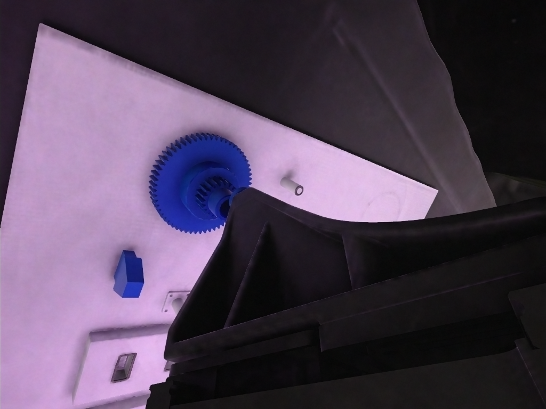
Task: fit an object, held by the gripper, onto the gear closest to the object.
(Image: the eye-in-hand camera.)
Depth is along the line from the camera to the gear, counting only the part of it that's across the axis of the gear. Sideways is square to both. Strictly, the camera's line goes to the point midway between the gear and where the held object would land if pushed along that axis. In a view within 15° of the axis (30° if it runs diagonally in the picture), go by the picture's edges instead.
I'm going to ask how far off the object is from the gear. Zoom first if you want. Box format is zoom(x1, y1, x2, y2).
zoom(190, 150, 290, 250)
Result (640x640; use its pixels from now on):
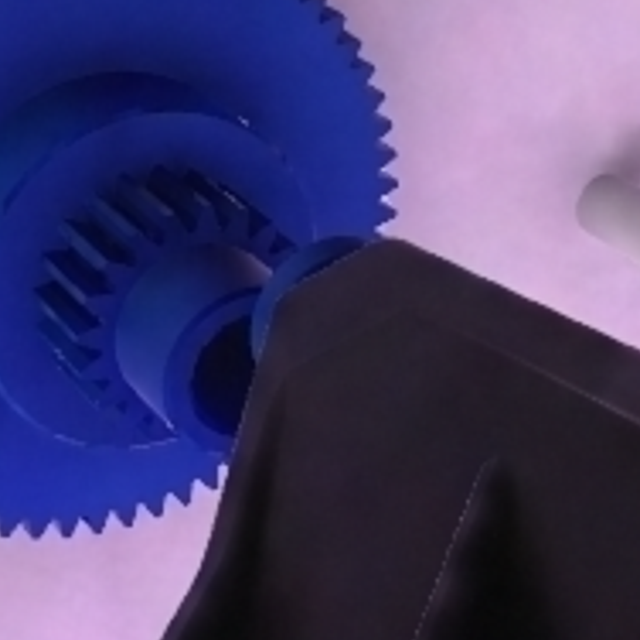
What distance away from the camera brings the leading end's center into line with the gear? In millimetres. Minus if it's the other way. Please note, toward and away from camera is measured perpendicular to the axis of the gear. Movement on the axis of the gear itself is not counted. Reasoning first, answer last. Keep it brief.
Leading end at (330, 319), gear at (251, 375)
Gap along the axis ≈ 2.5 mm
Pushed straight on, it lands at (316, 307)
Its miss has a component of 5.2 px farther from the camera
Scale that way ≈ 9.87 px/mm
Offset = 5.2 / 9.87 = 0.5 mm
So: -0.5
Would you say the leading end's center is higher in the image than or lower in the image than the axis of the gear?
Higher
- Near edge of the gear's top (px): (190, 324)
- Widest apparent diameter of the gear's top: 188 px
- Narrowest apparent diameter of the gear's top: 150 px
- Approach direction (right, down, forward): [-0.54, -0.39, 0.74]
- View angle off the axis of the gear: 36°
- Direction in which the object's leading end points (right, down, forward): [-0.51, -0.35, 0.78]
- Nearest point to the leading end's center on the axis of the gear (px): (264, 387)
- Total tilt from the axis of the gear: 4°
